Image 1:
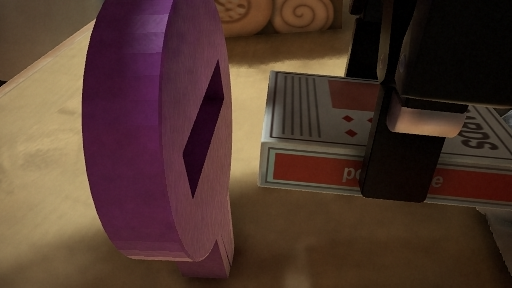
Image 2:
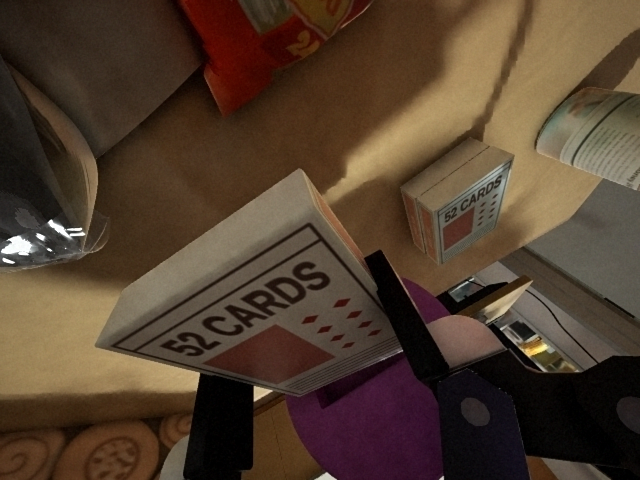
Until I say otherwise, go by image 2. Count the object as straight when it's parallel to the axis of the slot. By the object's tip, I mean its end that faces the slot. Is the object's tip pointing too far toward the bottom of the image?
Yes
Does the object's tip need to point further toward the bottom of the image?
No
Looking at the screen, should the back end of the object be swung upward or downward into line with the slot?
downward
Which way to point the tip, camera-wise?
Away from the camera.
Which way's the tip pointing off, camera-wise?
Toward the camera.
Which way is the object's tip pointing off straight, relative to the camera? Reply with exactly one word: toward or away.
toward
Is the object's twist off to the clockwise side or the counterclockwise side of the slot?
clockwise
